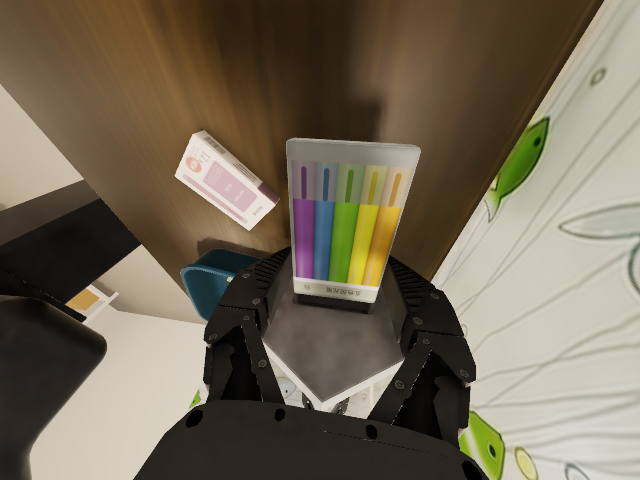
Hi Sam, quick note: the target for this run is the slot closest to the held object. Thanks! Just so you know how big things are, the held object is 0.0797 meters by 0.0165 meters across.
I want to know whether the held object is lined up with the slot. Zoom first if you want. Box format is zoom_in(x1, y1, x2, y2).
zoom_in(190, 50, 500, 360)
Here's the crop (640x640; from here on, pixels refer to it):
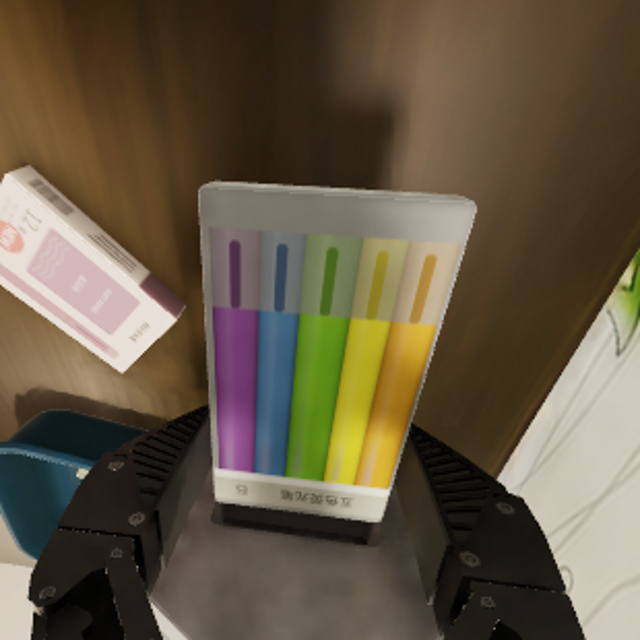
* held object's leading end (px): [297, 501]
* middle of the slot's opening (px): [295, 515]
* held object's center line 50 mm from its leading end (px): [306, 419]
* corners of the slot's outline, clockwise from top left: [219, 486], [378, 507], [381, 547], [209, 523]
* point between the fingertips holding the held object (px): [305, 427]
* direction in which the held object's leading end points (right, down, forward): [-0.04, 0.84, 0.55]
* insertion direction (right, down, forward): [-0.01, 0.75, 0.66]
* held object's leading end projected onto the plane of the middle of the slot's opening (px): [295, 516]
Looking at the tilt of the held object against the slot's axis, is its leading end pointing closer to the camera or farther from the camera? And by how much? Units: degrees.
closer, 8°
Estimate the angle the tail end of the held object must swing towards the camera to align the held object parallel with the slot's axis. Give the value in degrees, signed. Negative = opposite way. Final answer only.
+8
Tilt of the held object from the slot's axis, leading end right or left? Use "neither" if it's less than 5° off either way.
neither
